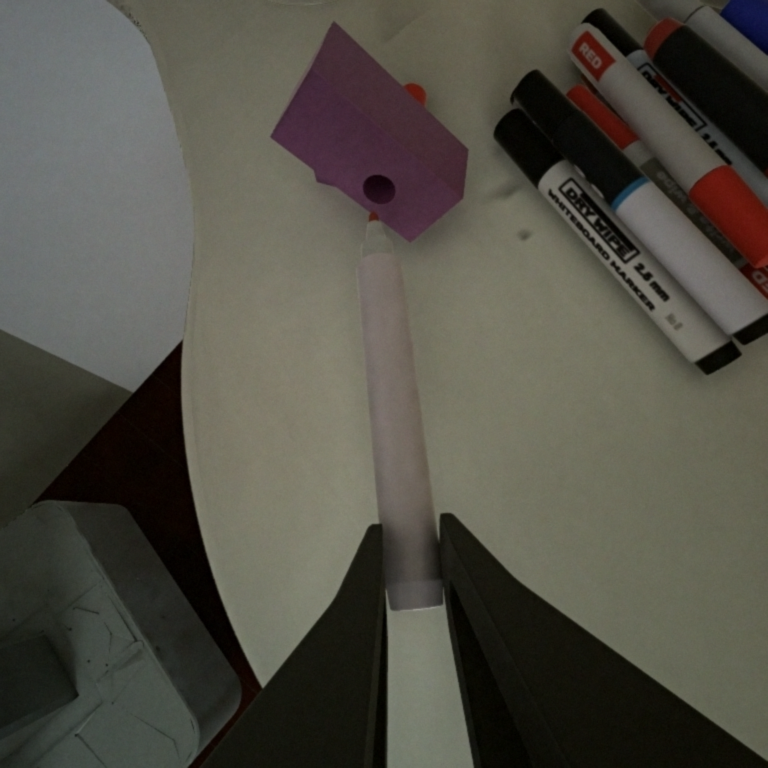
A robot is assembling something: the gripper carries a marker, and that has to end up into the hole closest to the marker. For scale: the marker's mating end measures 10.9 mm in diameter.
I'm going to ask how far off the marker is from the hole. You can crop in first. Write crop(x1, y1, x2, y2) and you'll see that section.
crop(270, 150, 440, 320)
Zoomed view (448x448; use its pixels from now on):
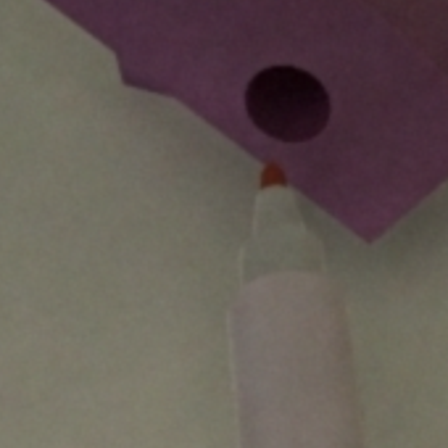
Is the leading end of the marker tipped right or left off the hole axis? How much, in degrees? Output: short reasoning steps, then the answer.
Leading end at (271, 163)
30 mm back along its center line: (292, 353)
If it were straight, that would be at (227, 331)
The difference has a component of 68.9 px right
At about 8.41 px/mm, that's 68.9 / 8.41 = 8.2 mm
Its rear end leans asin(8.2 / 30) = 16° that way, so its leading end points left
=> left, 16 degrees
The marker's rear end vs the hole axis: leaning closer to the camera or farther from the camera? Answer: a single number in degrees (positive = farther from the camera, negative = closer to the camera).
4
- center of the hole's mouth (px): (287, 105)
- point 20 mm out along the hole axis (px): (262, 203)
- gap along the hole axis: 13.1 mm
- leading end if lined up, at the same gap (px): (271, 168)
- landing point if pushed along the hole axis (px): (287, 100)
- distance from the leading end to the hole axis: 0.7 mm
